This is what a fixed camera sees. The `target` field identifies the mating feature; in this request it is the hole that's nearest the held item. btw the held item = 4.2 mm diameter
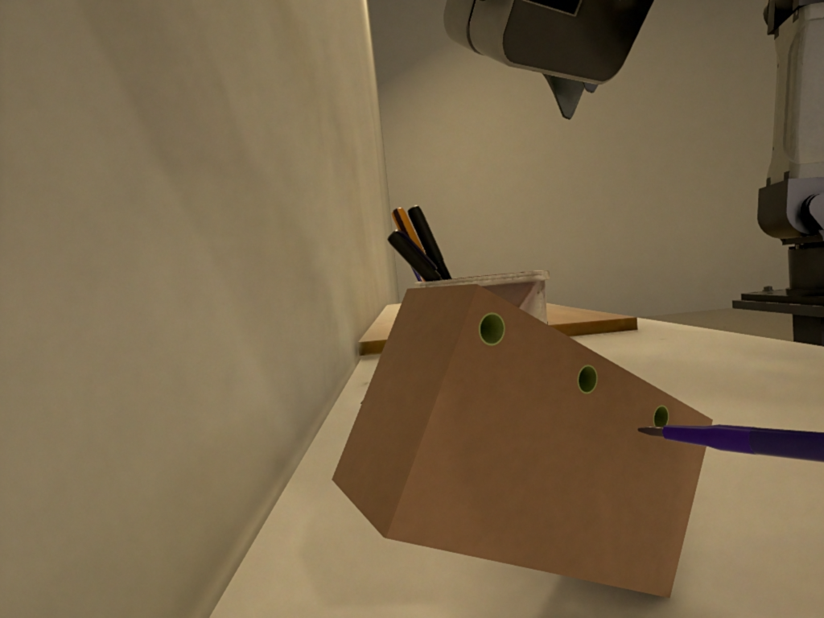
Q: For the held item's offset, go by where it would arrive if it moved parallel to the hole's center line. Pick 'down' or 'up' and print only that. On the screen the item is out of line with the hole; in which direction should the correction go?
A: up
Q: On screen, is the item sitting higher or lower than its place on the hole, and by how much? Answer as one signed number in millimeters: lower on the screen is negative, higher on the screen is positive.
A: -7.7 mm
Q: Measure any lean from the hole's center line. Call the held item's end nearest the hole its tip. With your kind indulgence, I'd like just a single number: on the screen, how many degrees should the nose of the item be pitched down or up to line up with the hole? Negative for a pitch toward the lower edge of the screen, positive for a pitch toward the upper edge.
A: +9°
